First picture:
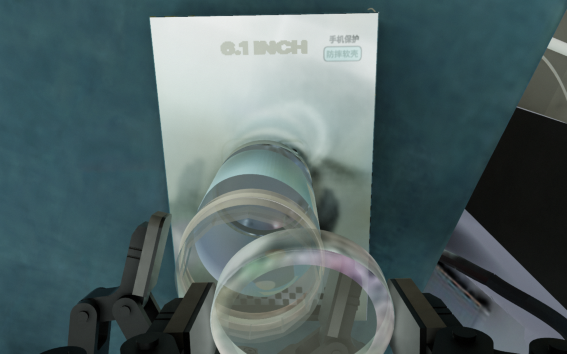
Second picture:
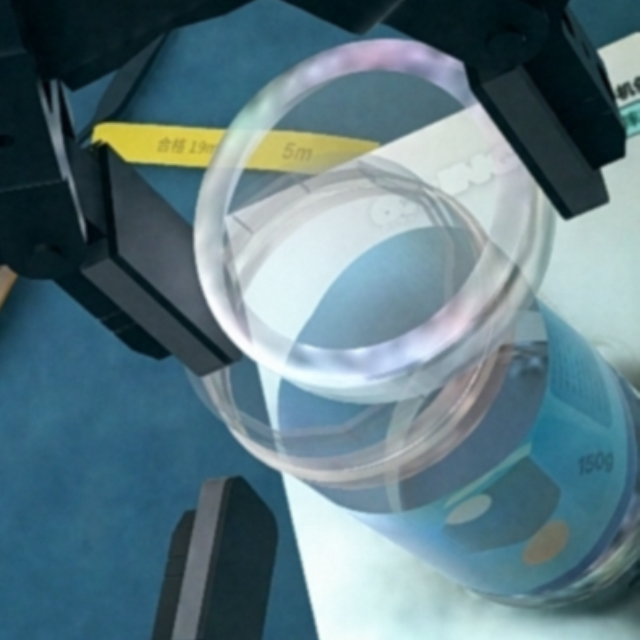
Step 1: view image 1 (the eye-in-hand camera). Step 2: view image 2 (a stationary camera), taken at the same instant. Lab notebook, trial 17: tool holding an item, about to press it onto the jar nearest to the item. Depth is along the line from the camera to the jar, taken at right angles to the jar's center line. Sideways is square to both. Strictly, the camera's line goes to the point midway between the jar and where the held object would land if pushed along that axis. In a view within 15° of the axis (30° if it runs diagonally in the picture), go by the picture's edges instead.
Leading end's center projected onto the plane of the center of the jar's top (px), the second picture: (415, 260)
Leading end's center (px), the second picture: (382, 229)
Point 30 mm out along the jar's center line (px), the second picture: (230, 225)
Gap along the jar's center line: 13.4 mm

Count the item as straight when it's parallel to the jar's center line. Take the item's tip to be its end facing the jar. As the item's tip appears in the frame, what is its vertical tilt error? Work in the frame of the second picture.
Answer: Tip tilted up

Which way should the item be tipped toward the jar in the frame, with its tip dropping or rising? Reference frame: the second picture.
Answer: dropping
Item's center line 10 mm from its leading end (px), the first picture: (302, 325)
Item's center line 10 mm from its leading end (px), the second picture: (357, 210)

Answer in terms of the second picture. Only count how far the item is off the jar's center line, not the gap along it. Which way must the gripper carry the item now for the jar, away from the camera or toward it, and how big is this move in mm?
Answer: Away from the camera, 10.5 mm.

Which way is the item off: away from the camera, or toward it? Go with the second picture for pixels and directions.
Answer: toward
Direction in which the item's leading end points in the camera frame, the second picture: [0.48, 0.26, 0.84]
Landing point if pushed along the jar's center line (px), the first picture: (300, 281)
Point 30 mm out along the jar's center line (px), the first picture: (239, 332)

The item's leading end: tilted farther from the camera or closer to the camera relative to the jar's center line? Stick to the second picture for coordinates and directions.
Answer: Farther

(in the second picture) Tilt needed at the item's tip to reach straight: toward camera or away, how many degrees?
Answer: Toward, 5°
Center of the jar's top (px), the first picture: (248, 278)
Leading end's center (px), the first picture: (301, 303)
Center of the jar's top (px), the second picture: (314, 293)

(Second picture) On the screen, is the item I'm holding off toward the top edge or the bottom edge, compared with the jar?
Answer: top
